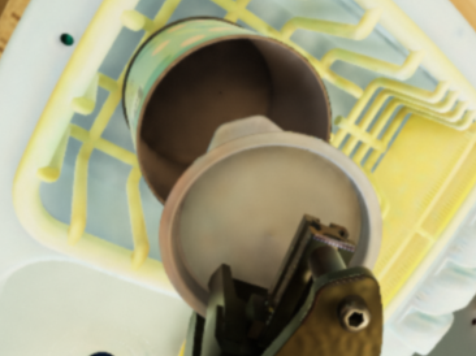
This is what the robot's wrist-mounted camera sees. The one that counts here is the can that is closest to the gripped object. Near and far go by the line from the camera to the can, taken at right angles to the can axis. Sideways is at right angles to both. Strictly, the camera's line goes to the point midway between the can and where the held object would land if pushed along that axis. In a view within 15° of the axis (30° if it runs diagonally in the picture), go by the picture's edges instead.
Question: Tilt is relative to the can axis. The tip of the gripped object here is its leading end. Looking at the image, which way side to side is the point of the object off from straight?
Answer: Right
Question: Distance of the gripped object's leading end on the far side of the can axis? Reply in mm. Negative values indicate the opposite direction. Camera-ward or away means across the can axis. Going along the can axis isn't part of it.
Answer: 24
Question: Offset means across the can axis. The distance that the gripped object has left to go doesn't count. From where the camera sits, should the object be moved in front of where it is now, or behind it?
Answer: in front
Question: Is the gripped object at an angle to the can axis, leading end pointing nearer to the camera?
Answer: no
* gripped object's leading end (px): [269, 230]
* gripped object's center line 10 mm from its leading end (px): [273, 244]
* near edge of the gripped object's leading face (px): [213, 154]
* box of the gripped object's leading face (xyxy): [174, 136, 361, 308]
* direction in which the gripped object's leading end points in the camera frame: [-0.07, -0.26, 0.96]
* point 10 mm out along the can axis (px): [250, 149]
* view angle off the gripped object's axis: 25 degrees
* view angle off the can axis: 26 degrees
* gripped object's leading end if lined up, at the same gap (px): [255, 154]
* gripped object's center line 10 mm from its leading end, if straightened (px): [282, 247]
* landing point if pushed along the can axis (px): [254, 208]
